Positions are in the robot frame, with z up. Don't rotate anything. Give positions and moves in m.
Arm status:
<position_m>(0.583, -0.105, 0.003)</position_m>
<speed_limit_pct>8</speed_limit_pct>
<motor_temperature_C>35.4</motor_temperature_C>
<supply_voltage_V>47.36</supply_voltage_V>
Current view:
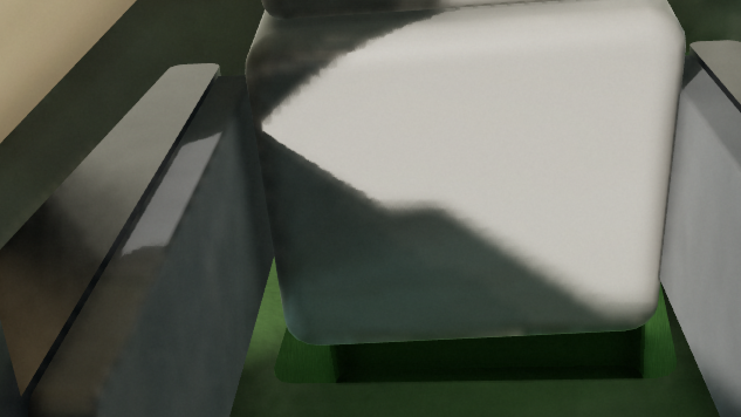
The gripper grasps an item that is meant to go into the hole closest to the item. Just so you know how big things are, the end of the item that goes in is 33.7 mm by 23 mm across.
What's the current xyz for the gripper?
(0.583, -0.105, 0.003)

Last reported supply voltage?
47.36 V

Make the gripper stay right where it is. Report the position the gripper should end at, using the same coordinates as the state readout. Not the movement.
(0.583, -0.105, 0.003)
